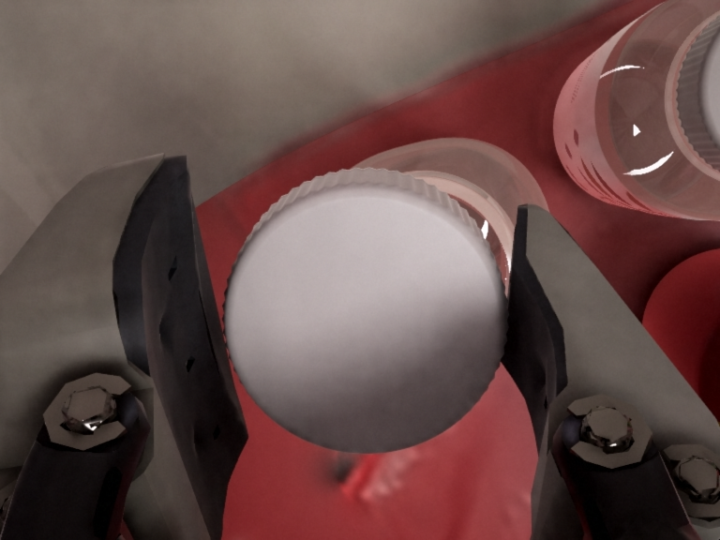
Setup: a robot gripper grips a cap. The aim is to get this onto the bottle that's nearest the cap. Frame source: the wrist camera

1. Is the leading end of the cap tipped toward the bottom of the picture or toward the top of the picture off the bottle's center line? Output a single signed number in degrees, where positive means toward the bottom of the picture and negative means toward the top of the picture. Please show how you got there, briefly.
Leading end at (366, 299)
10 mm back along its center line: (365, 320)
If it were straight, that would be at (358, 310)
The difference has a component of 9.4 px toward the bottom of the picture
At about 6.88 px/mm, that's 9.4 / 6.88 = 1.4 mm
Its tail end leans asin(1.4 / 10) = 8° that way, so its leading end points toward the top of the picture
Answer: -8
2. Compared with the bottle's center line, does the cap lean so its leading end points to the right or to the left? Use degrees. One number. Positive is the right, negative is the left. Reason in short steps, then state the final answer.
Leading end at (366, 299)
10 mm back along its center line: (365, 320)
If it were straight, that would be at (358, 310)
The difference has a component of 6.4 px to the right
At about 6.94 px/mm, that's 6.4 / 6.94 = 0.9 mm
Its tail end leans asin(0.9 / 10) = 5° that way, so its leading end points to the left
Answer: -5
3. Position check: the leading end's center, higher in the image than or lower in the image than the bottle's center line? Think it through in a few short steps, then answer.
Leading end at (366, 299), bottle at (421, 274)
Gap along the axis ≈ 44.2 mm
Pushed straight on, it lands at (391, 265)
Its miss has a component of 8.3 px toward the top of the picture
Scale that way ≈ 4.78 px/mm
Offset = 8.3 / 4.78 = 1.7 mm
Answer: higher
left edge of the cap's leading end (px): (234, 300)
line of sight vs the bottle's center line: 8 degrees
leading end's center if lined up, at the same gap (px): (406, 311)
